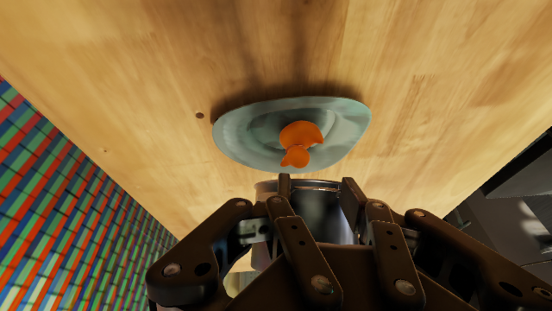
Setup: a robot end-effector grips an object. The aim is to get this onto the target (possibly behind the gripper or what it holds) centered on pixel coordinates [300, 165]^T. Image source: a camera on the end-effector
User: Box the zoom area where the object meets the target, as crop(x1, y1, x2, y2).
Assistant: crop(260, 110, 400, 250)
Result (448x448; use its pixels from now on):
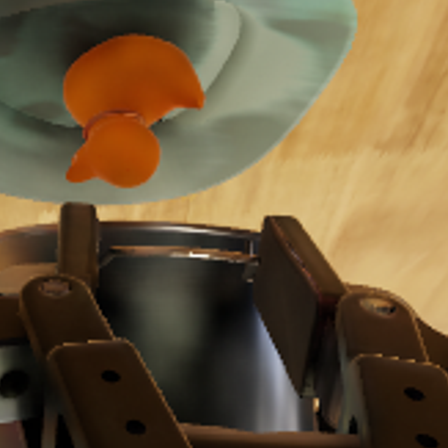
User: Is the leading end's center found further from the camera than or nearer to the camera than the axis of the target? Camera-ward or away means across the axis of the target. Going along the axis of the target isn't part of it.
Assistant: nearer
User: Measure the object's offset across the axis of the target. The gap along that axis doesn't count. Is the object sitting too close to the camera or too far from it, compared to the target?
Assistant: Too close
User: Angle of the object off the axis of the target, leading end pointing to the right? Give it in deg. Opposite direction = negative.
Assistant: 11
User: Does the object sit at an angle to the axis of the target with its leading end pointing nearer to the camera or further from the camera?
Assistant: nearer
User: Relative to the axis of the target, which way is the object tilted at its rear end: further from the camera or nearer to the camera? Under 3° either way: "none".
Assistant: further
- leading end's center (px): (145,253)
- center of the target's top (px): (129,178)
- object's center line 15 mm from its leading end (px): (144,305)
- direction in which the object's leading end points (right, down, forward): [0.05, -0.95, 0.30]
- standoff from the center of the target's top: 33 mm
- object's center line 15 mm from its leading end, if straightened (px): (153,299)
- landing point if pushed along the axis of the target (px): (129,162)
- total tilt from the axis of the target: 23°
